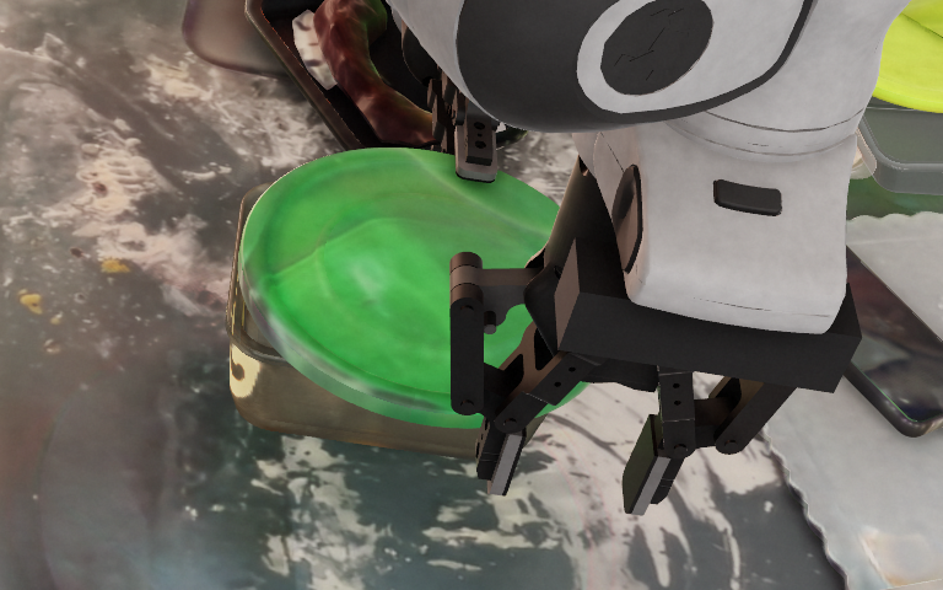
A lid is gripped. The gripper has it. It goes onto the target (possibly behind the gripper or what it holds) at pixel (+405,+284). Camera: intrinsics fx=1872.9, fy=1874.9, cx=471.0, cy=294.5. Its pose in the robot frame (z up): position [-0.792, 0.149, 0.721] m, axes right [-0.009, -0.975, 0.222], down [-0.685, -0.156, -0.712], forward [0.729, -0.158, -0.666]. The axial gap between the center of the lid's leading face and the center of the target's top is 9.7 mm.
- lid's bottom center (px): (429, 285)
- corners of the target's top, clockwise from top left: (243, 173), (566, 227), (579, 404), (221, 349)
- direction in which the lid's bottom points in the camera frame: [-0.22, 0.72, 0.66]
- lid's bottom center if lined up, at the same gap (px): (409, 271)
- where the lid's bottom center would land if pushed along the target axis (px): (425, 298)
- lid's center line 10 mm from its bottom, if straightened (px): (433, 271)
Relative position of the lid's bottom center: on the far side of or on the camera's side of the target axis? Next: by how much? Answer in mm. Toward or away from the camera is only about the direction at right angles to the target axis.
camera's side, 6.3 mm
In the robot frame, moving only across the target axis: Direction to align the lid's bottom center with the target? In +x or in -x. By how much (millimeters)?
+x, 8.3 mm
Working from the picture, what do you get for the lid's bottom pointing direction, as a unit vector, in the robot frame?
[-0.01, 0.00, -1.00]
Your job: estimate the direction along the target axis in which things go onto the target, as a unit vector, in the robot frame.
[0.00, 0.00, -1.00]
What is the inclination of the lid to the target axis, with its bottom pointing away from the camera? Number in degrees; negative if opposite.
0
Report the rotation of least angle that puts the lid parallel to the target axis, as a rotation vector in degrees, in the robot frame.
[0, 0, 0]
